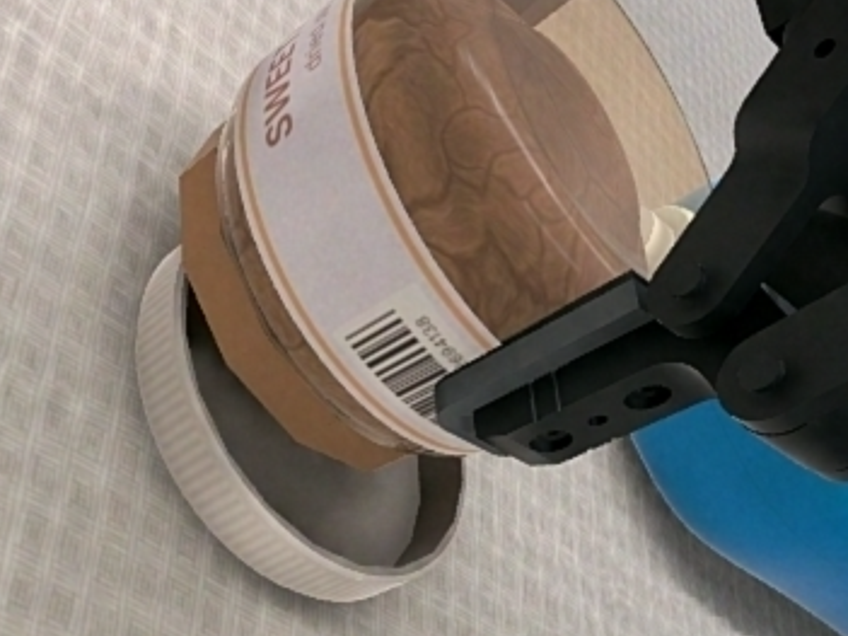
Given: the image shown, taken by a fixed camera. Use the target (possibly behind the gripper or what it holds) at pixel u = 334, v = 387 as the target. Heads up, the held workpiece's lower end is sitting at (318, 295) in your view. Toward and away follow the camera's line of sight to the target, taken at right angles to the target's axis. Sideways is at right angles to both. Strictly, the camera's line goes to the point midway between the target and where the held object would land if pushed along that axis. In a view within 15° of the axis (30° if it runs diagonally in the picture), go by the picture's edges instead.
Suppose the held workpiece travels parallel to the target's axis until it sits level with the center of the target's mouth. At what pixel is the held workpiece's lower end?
(302, 306)
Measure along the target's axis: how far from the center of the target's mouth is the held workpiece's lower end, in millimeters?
4.5 mm
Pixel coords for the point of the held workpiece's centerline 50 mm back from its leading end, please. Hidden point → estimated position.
(538, 155)
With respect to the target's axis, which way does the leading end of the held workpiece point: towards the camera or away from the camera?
towards
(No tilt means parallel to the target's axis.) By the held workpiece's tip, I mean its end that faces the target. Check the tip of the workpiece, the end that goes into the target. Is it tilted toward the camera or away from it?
Toward the camera
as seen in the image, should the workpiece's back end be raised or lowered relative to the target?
it should be raised.
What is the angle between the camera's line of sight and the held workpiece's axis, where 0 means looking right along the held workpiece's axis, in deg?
59°
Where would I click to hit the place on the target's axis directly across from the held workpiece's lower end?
(351, 376)
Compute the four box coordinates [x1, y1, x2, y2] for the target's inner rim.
[186, 218, 461, 567]
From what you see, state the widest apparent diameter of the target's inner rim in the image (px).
386 px
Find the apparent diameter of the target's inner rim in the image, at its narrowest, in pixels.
224 px
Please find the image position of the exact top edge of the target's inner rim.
(230, 222)
